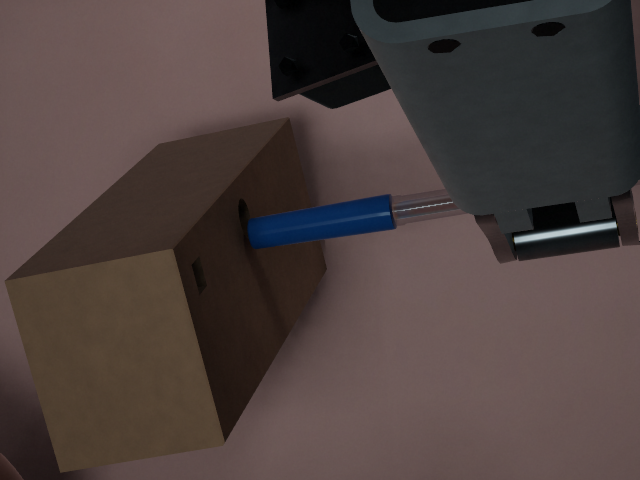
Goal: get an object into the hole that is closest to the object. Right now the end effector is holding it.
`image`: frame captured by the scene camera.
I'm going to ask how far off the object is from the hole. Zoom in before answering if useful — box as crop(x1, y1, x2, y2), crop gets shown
crop(190, 140, 370, 320)
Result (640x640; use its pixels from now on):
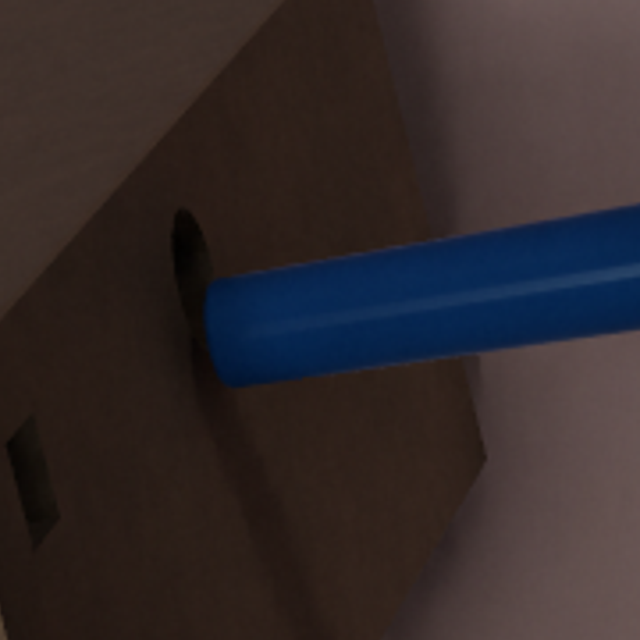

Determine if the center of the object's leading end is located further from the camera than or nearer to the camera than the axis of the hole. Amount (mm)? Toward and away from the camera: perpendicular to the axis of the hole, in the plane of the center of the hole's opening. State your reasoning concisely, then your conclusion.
Leading end at (215, 335), hole at (195, 279)
Gap along the axis ≈ 2.1 mm
Pushed straight in, it lands at (191, 339)
Its miss has a component of 16.2 px nearer to the camera
Scale that way ≈ 3.38 px/mm
Offset = 16.2 / 3.38 = 4.8 mm
=> nearer, 4.8 mm

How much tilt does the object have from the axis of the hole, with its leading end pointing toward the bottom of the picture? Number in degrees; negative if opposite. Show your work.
Leading end at (215, 335)
30 mm back along its center line: (586, 275)
If it were straight, that would be at (583, 264)
The difference has a component of 11.4 px toward the bottom of the picture
At about 12.91 px/mm, that's 11.4 / 12.91 = 0.9 mm
Its tail end leans asin(0.9 / 30) = 2° that way, so its leading end points toward the top of the picture
=> -2

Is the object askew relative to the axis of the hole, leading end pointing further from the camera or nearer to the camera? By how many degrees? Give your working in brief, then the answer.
Leading end at (215, 335)
30 mm back along its center line: (586, 275)
If it were straight, that would be at (583, 264)
The difference has a component of 1.0 px further from the camera
At about 2.71 px/mm, that's 1.0 / 2.71 = 0.4 mm
Its tail end leans asin(0.4 / 30) = 1° that way, so its leading end points nearer to the camera
=> nearer, 1°

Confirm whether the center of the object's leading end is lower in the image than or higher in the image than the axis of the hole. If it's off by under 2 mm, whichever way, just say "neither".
lower

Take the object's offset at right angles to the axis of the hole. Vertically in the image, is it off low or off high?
Low
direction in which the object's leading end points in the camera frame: [-0.96, 0.15, 0.22]
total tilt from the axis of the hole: 2°
